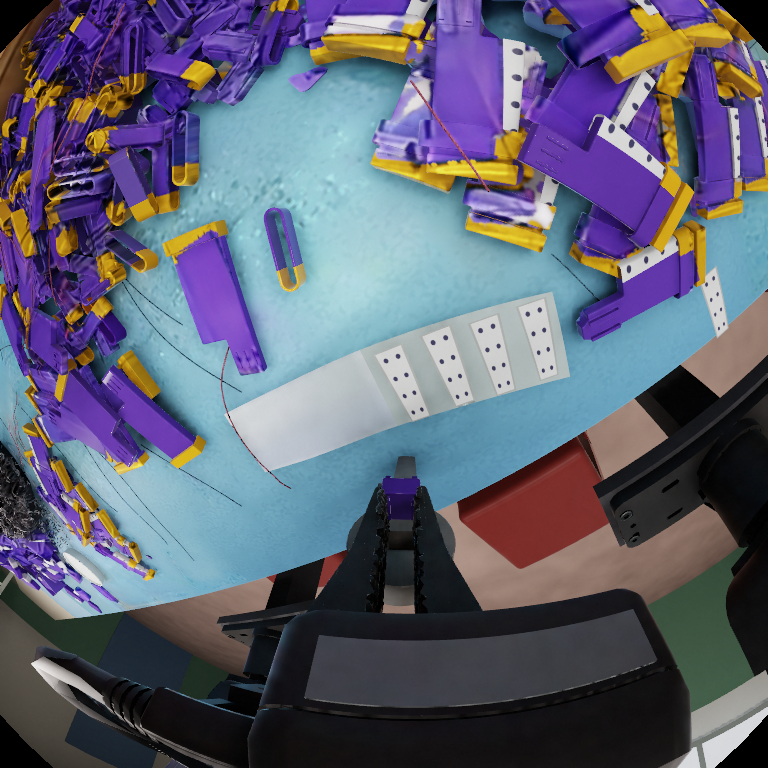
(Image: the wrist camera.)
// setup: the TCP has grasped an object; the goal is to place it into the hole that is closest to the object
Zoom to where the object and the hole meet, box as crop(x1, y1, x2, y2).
crop(330, 420, 480, 570)
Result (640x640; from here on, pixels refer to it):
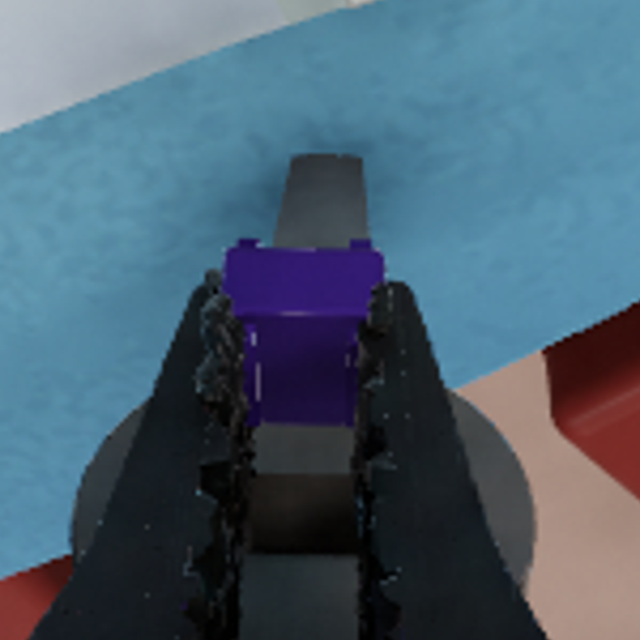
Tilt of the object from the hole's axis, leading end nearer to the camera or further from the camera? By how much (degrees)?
16° further
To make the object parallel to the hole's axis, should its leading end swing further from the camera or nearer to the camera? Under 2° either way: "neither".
Nearer
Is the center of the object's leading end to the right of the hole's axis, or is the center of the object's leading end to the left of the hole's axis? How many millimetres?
0 mm
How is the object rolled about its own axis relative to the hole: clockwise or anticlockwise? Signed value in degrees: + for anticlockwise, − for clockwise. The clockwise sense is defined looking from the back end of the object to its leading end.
1
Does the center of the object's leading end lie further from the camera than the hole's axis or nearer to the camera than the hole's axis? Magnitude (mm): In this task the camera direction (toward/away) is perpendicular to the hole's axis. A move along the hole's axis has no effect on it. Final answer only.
1 mm nearer
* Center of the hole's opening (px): (302, 513)
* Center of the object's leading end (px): (304, 396)
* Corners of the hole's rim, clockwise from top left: (238, 471), (372, 475), (370, 557), (229, 552)
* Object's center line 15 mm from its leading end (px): (303, 327)
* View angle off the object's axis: 25°
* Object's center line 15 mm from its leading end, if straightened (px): (302, 291)
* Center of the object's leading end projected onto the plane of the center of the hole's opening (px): (307, 518)
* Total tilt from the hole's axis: 16°
